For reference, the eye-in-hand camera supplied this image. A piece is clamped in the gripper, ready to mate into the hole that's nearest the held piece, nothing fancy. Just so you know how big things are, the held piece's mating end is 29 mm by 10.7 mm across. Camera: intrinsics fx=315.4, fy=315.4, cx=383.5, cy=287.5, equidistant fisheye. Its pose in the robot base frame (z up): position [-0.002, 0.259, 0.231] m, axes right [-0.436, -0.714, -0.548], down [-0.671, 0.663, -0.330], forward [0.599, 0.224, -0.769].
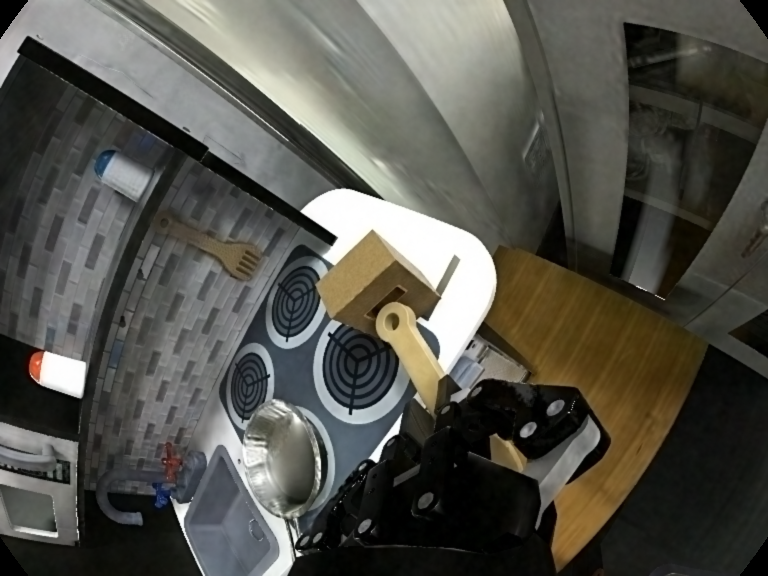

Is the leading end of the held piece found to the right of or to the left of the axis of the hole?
left

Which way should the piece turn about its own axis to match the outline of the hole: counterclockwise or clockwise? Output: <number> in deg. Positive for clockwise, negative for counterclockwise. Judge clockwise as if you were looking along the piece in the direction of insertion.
6

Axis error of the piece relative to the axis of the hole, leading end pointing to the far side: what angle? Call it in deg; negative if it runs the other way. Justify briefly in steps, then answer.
Leading end at (386, 308)
50 mm back along its center line: (418, 362)
If it were straight, that would be at (420, 362)
The difference has a component of 0.6 px to the near side
At about 0.56 px/mm, that's 0.6 / 0.56 = 1.1 mm
Its rear end leans asin(1.1 / 50) = 1° that way, so its leading end points to the far side
=> 1

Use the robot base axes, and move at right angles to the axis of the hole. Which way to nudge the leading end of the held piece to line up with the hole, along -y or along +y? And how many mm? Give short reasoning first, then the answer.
Move right ≈ 1.7 mm, along [0.00, -0.95, -0.31]
Move to the far side ≈ -3.5 mm, along [0.00, 0.31, -0.95]
y: 1.7 × -0.95 + -3.5 × 0.31 = -2.7 mm
=> -y, 2.7 mm

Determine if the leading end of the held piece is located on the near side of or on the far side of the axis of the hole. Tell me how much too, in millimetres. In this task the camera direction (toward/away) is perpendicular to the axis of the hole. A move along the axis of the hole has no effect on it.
far side, 3.5 mm

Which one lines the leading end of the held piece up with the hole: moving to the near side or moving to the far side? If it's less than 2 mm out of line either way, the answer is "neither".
near side

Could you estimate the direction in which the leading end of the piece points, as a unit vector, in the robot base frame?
[1.00, -0.01, -0.02]

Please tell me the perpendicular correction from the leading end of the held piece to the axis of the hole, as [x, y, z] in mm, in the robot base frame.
[0.0, -2.7, 2.8]

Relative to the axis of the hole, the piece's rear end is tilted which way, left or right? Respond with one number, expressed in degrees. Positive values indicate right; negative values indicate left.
-1
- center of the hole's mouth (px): (385, 303)
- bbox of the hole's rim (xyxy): [365, 286, 406, 319]
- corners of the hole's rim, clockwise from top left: (365, 314), (397, 286), (406, 292), (375, 319)
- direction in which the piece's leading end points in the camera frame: [-0.42, -0.67, 0.62]
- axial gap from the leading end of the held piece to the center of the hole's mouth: 2.1 mm
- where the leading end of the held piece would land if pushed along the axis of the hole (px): (385, 306)
